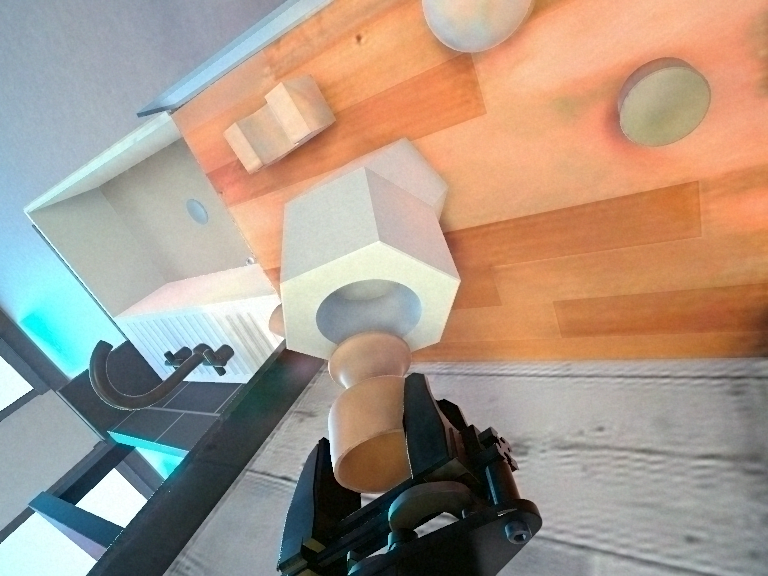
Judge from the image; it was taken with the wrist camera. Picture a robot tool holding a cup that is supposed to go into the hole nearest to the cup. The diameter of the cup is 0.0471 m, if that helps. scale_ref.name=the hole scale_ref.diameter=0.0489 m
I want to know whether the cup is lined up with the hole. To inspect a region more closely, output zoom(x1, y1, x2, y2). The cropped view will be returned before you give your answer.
zoom(170, 206, 540, 576)
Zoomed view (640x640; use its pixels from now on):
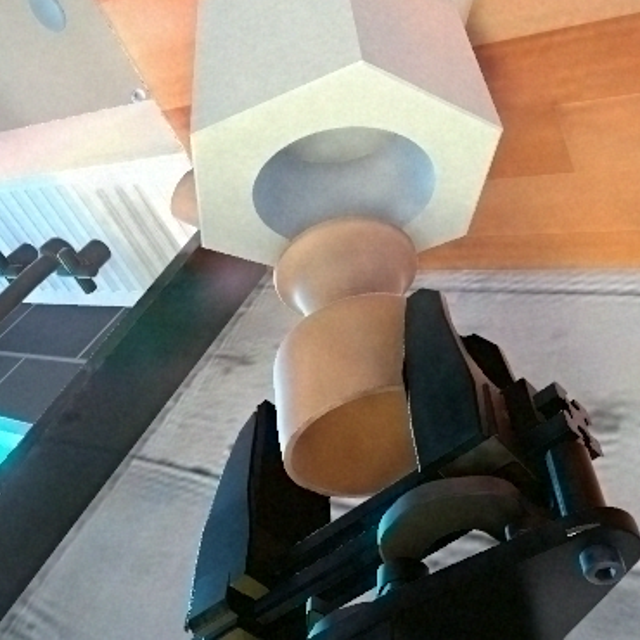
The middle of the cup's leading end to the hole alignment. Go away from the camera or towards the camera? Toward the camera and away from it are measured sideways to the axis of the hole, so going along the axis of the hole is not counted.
Towards
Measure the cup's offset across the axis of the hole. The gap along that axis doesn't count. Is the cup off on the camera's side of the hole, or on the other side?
the other side
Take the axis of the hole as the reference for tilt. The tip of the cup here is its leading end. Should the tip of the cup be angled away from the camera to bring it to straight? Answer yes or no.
no
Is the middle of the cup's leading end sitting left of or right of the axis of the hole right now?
Left
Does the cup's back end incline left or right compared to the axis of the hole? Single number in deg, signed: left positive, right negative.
-3
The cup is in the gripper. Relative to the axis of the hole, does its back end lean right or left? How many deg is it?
Right, 3 deg
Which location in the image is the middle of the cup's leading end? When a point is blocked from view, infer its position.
[346, 269]
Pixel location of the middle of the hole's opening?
[345, 192]
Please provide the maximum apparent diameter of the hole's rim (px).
184 px
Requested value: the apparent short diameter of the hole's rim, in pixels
118 px
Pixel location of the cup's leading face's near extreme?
[338, 216]
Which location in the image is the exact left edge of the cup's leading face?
[274, 283]
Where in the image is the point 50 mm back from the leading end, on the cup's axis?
[378, 424]
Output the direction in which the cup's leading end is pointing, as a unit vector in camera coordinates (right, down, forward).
[-0.18, -0.58, 0.79]
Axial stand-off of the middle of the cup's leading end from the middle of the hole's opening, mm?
4 mm
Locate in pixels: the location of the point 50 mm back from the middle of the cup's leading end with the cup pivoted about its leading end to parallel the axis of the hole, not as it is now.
[369, 442]
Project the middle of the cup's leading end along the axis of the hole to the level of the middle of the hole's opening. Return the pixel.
[345, 258]
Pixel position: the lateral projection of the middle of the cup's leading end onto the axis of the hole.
[347, 203]
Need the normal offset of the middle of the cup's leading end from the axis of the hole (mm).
31 mm
